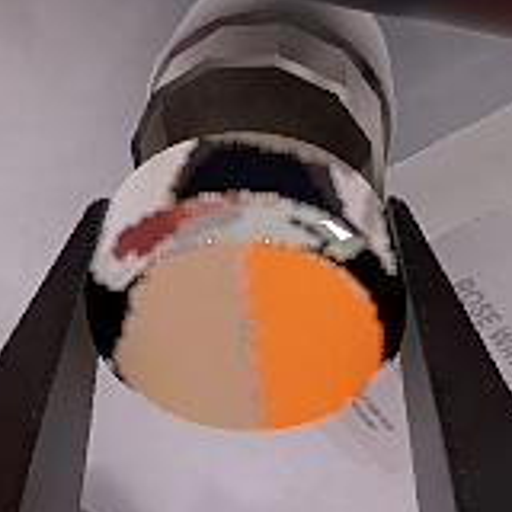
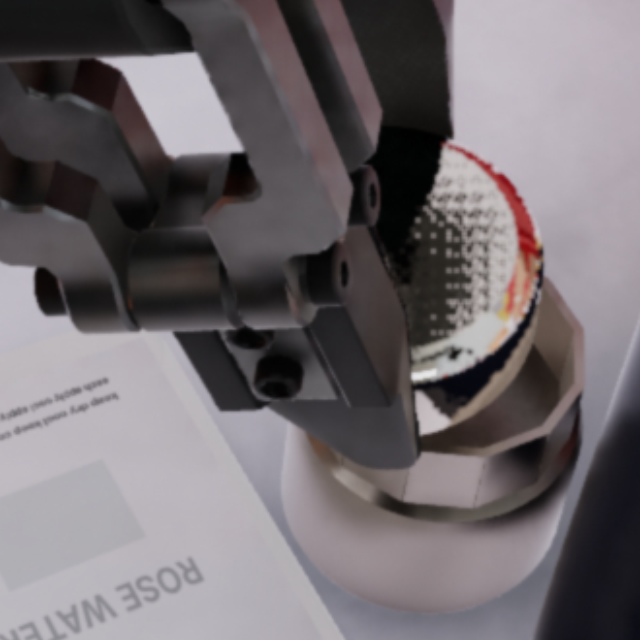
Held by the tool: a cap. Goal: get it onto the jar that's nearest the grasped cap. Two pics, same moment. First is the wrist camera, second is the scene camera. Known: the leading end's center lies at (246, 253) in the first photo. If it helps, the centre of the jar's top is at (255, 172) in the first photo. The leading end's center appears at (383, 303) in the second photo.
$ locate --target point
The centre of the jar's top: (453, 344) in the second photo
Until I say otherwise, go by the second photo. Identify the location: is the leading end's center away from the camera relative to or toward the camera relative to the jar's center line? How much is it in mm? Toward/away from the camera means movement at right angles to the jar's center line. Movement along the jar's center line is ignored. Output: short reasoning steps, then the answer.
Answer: The second photo: leading end at (383, 303), jar at (453, 344)
The first photo: leading end at (246, 253), jar at (255, 172)
Let g be the gap along the axis, d the offset away from the second photo's camera, and s the offset to the right in the second photo
s ≈ -9.9 mm
In the second photo it looks 3.3 mm out along the axis: 0.62 g + 0.79 d + 0.02 s = 3.3
In the first photo it looks 1.3 mm across the axis (right is positive): -0.98 d - 0.18 s = 1.3
Solving: g = 5.0 mm, d = 0.5 mm
Answer: away, 0.5 mm
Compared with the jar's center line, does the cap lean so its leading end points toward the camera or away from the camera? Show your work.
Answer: If it were straight, the cap would be seen about 39° from end-on
It's seen about 32° from end-on
Its tail end leans 39 - 32 = 7° toward the camera, so its leading end points away from the camera
Answer: away
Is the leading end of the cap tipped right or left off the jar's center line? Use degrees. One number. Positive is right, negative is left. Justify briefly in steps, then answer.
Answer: Leading end at (383, 303)
10 mm back along its center line: (384, 261)
If it were straight, that would be at (391, 254)
The difference has a component of 5.6 px left
At about 7.98 px/mm, that's 5.6 / 7.98 = 0.7 mm
Its tail end leans asin(0.7 / 10) = 4° that way, so its leading end points right
Answer: 4
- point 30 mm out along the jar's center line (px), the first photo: (215, 339)
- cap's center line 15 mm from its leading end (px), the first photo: (243, 344)
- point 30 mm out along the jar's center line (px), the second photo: (485, 194)
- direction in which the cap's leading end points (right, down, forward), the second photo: [-0.10, 0.55, 0.83]
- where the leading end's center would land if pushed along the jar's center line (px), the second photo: (379, 327)
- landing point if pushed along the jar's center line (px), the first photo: (250, 230)
